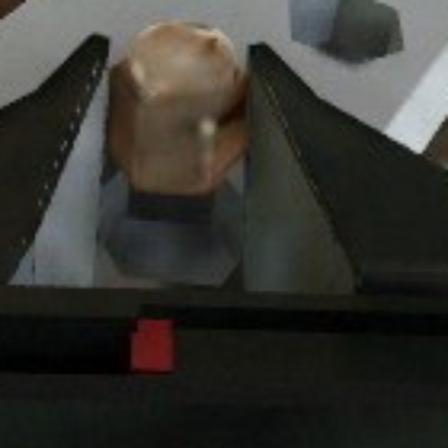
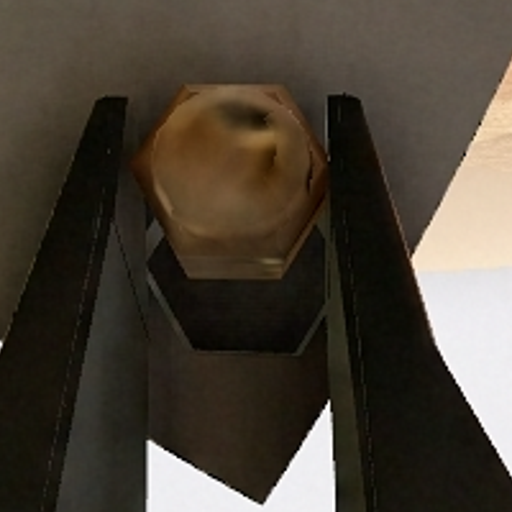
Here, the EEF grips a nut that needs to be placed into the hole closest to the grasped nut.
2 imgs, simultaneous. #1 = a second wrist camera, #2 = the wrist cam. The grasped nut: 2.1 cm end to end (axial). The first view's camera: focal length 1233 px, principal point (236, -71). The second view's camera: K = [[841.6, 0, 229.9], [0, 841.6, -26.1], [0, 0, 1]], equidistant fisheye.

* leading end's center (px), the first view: (173, 157)
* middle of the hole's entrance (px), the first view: (173, 218)
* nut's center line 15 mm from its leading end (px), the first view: (182, 70)
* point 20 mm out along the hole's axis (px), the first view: (188, 111)
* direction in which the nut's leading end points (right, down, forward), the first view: [-0.10, 0.86, 0.49]
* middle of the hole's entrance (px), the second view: (244, 258)
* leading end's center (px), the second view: (236, 205)
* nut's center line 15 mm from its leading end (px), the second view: (230, 167)
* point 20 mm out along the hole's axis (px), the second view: (242, 237)
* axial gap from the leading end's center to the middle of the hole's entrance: 0.006 m
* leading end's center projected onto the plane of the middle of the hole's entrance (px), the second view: (237, 214)
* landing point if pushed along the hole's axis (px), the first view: (169, 190)
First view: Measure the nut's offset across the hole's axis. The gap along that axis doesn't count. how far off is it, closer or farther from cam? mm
farther, 5 mm
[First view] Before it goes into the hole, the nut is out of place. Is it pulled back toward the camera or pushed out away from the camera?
Pushed out
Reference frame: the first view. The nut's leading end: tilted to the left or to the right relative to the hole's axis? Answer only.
right
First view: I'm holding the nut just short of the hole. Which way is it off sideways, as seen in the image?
Left.
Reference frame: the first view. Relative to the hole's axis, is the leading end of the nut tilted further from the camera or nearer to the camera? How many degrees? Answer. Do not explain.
nearer, 4°
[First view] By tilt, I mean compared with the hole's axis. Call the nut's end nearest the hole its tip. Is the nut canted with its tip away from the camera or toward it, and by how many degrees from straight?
Tip toward the camera, 4°
